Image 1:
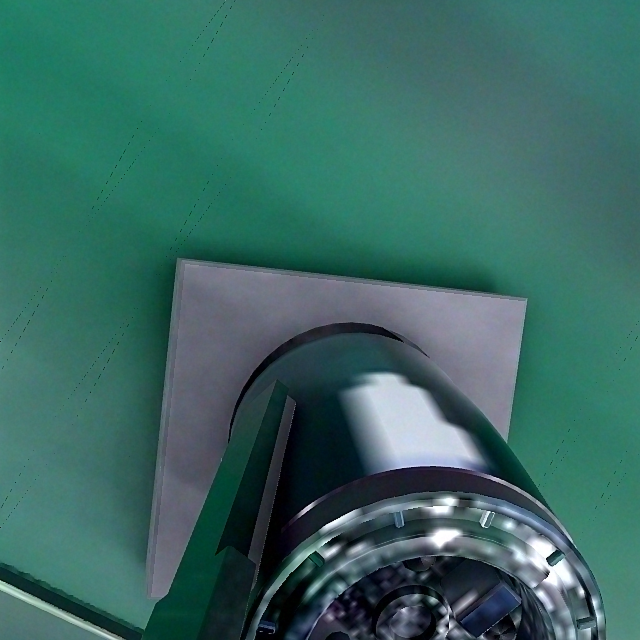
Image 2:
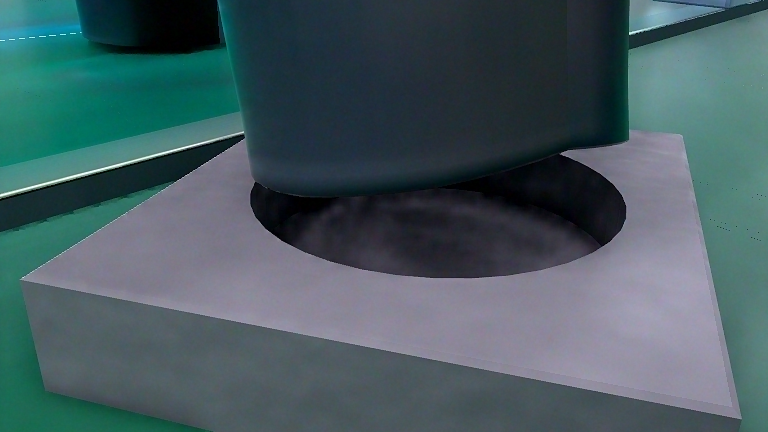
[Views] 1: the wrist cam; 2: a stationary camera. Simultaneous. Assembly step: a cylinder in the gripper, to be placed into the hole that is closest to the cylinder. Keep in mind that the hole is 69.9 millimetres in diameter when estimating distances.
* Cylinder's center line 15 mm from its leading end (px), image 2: (428,74)
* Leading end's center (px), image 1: (350,446)
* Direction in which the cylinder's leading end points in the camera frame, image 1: [-0.11, -0.26, 0.96]
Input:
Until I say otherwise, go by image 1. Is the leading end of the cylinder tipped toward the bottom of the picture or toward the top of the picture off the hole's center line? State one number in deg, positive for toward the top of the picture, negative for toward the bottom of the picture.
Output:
9
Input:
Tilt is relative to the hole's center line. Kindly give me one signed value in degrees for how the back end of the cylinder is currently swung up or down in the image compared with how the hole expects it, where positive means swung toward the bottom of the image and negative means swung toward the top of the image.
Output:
+9°
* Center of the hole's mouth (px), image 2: (435,188)
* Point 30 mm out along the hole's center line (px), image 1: (378,470)
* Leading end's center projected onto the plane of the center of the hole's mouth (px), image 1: (344,440)
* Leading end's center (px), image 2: (436,155)
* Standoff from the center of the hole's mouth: 6.5 mm
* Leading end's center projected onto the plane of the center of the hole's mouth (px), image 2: (434,187)
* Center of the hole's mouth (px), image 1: (346,439)
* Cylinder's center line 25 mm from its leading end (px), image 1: (364,487)
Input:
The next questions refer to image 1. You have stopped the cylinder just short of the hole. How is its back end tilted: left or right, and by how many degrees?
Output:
Left, 8°
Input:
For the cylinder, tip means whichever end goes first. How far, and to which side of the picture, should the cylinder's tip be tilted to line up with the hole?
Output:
8° to the left
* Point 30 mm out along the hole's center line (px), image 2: (442,28)
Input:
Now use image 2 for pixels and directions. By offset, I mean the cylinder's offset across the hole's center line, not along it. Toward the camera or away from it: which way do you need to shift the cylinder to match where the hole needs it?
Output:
Toward
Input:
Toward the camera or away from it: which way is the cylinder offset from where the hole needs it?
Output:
Away
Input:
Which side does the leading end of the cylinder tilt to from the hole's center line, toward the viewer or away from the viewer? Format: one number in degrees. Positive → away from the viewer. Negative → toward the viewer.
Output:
-9
